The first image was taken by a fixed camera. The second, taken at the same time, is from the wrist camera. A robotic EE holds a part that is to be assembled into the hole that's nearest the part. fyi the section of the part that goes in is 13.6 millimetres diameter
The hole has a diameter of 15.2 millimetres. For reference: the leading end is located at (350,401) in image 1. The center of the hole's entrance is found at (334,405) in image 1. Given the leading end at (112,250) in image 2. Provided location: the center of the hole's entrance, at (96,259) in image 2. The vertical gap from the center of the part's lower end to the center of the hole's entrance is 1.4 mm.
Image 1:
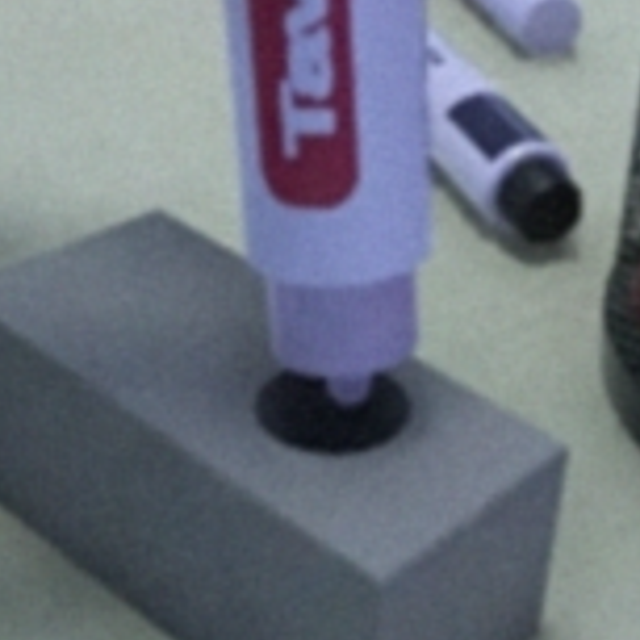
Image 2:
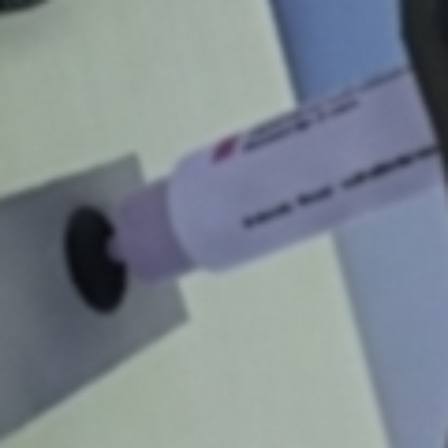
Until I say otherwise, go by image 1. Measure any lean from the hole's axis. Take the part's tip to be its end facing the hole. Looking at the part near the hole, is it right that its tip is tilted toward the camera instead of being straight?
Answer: Yes

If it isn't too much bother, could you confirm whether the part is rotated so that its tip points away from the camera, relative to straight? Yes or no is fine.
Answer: No

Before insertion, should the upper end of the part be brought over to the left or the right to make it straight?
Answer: right

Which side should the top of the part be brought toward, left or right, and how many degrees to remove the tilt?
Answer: Right, 6°

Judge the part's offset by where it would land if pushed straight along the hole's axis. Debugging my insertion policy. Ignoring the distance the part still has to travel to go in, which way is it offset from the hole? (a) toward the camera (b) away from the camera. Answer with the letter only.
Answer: a

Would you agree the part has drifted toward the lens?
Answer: Yes
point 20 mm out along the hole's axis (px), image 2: (228,208)
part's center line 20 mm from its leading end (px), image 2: (230,202)
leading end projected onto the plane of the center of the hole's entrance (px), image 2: (102,254)
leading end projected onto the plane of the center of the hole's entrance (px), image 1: (349,413)
